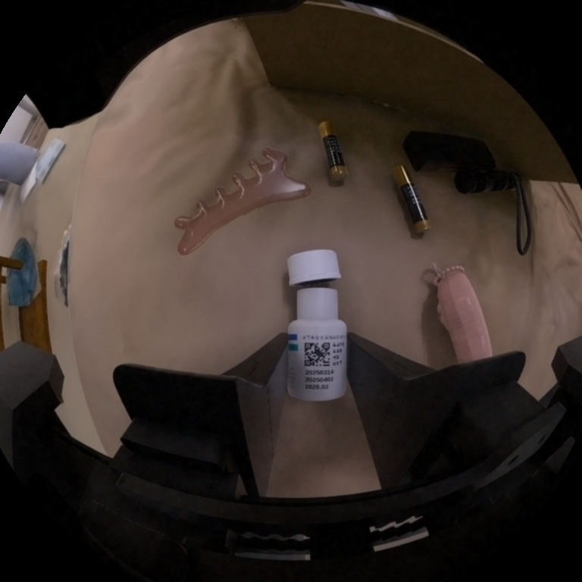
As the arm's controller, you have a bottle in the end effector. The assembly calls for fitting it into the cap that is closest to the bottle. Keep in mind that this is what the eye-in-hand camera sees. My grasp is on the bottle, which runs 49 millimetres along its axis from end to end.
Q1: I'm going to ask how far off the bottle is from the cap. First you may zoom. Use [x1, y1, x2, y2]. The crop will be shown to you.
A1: [230, 260, 400, 430]
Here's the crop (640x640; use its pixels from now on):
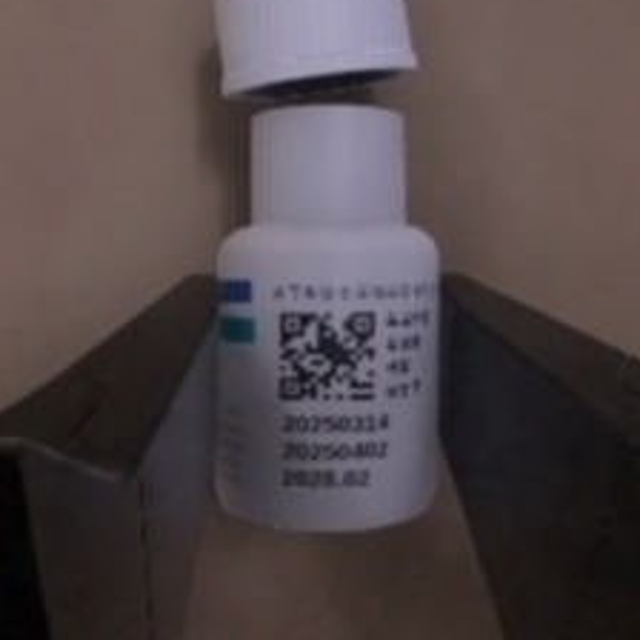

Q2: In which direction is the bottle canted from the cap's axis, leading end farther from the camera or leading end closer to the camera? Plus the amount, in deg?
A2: farther, 8°

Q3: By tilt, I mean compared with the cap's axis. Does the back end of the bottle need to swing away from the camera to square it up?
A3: Yes

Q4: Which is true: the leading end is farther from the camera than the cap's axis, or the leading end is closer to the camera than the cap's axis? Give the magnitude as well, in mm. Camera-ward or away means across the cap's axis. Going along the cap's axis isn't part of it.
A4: Can't tell exactly from this view: probably between 10 mm closer and 6 mm farther. A closer look or another angle would help.

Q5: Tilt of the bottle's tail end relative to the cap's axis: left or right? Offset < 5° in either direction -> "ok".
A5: left

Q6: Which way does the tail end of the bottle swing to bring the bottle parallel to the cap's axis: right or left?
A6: right
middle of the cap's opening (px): [320, 84]
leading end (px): [327, 120]
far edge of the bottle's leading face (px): [328, 133]
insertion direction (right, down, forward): [-0.13, -0.99, 0.07]
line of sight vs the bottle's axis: 79°
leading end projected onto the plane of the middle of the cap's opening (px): [322, 84]
